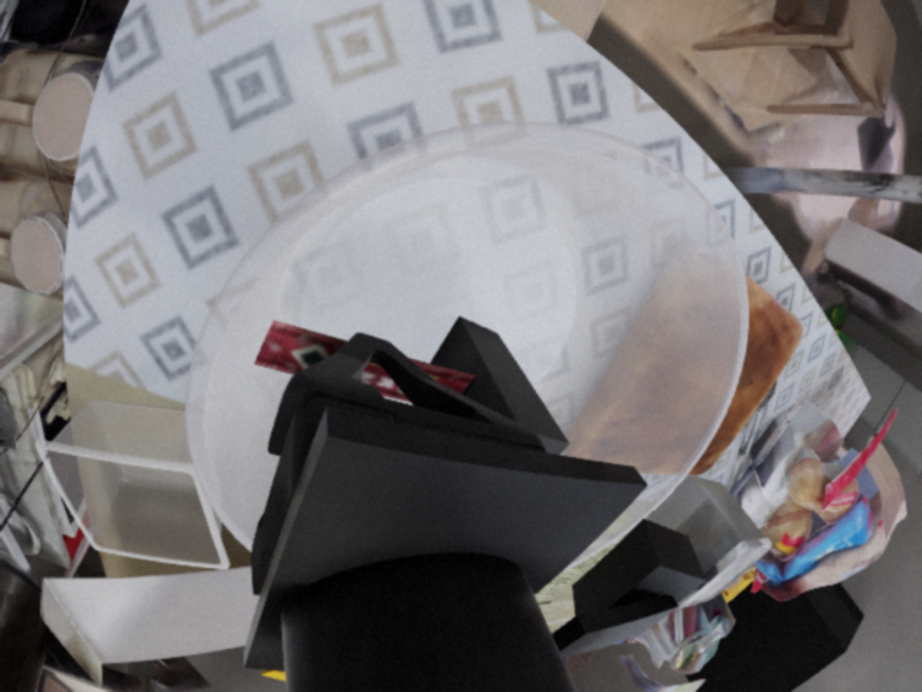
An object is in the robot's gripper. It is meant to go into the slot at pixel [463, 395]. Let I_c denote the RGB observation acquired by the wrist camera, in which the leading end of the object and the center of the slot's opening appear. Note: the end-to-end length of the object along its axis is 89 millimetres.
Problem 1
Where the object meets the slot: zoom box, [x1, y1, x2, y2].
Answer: [240, 240, 550, 550]
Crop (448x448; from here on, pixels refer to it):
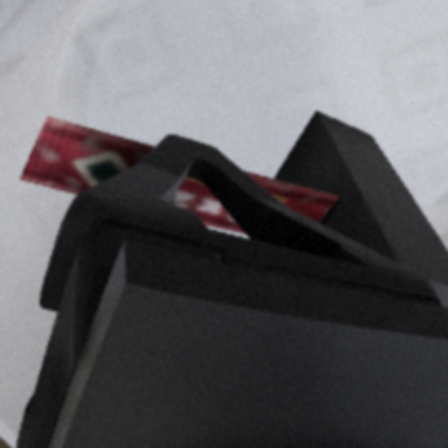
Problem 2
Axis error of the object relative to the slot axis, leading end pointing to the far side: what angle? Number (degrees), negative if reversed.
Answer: 2
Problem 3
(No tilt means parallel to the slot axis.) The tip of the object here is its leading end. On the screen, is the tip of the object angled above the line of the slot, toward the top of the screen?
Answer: Yes
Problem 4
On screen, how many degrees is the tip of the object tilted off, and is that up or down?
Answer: 5°, up
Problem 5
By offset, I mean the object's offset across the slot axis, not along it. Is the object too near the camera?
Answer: Yes
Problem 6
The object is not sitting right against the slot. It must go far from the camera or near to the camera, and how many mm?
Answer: Far from the camera, by 11 mm.
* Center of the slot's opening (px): (322, 224)
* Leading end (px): (318, 222)
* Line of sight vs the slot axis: 60°
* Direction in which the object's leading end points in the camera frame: [0.84, 0.25, 0.49]
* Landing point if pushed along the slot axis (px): (338, 229)
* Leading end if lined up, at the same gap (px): (302, 217)
